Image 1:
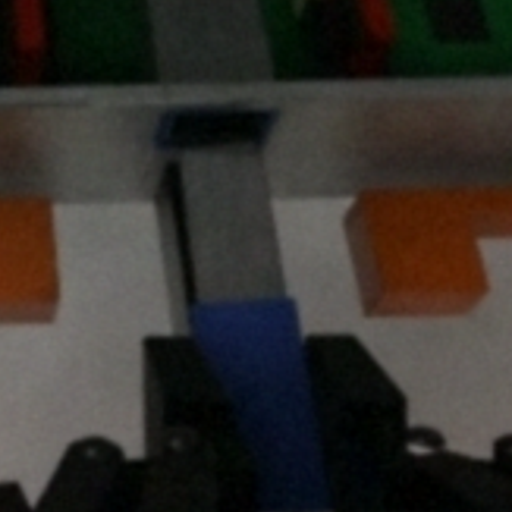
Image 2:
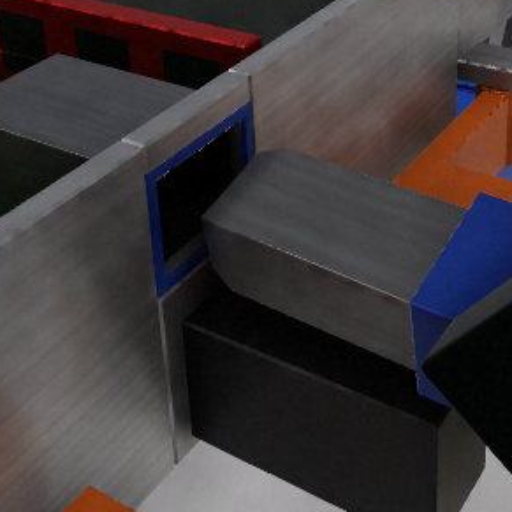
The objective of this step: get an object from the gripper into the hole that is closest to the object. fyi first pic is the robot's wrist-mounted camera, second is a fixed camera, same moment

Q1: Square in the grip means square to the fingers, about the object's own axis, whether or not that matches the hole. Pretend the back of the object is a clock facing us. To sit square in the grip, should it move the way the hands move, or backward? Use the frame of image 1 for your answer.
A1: It should move the way the hands move, 13.6°.

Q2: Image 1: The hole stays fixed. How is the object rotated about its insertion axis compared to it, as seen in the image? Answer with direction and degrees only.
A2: counterclockwise 13.2 degrees

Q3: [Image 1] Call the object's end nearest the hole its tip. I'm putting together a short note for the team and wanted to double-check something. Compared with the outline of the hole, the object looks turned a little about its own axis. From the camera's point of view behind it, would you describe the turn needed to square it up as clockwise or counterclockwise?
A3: Clockwise

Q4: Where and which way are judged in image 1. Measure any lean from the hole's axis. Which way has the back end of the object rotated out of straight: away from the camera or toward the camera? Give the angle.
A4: Away from the camera, 2.3°

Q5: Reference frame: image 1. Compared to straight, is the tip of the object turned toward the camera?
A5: Yes

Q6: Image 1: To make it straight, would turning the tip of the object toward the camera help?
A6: No
